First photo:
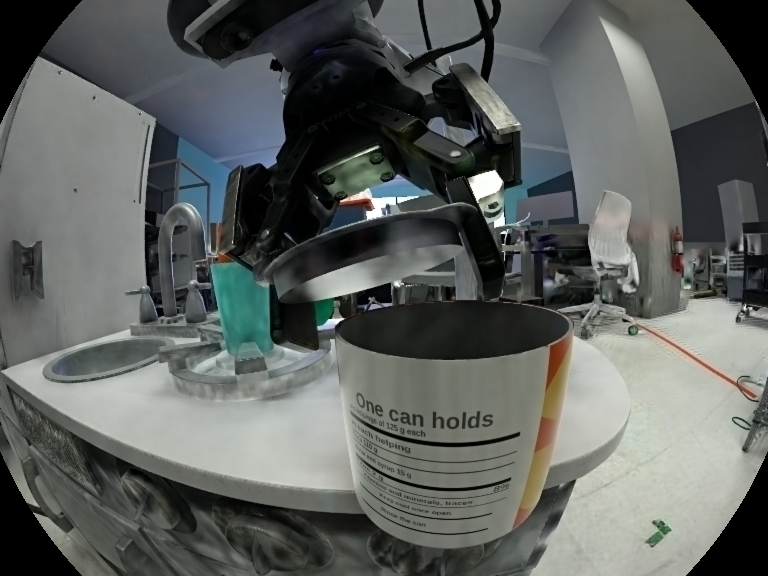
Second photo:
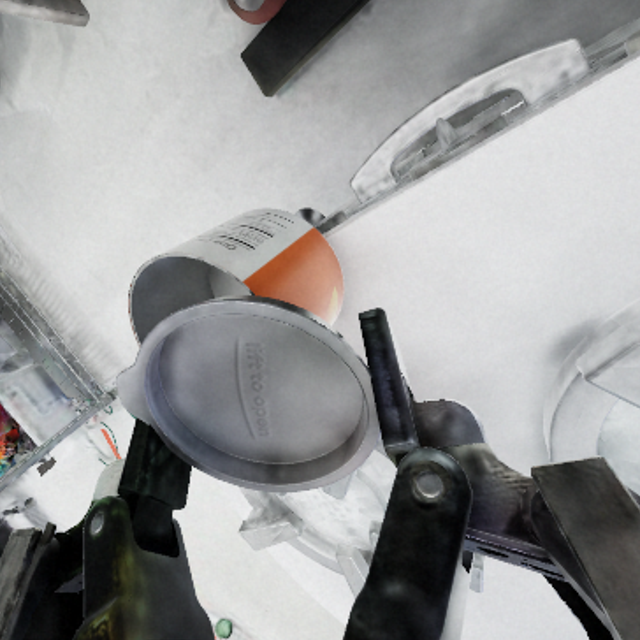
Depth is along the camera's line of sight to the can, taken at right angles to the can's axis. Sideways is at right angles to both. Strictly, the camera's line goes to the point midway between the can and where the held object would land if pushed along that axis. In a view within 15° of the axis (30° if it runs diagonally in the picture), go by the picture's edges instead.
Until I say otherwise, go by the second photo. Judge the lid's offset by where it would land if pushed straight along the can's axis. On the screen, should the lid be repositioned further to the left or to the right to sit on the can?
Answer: It should be repositioned further to the left.
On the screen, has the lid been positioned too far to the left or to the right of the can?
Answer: It has been positioned too far to the right.
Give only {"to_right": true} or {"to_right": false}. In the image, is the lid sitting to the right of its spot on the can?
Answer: {"to_right": true}
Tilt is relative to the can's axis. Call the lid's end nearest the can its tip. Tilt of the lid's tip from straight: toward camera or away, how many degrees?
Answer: Away, 10°
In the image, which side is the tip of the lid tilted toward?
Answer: Left
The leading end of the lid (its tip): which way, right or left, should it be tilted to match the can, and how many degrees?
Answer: Right, 13°
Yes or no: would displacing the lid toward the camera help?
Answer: No
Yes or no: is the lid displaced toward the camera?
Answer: Yes
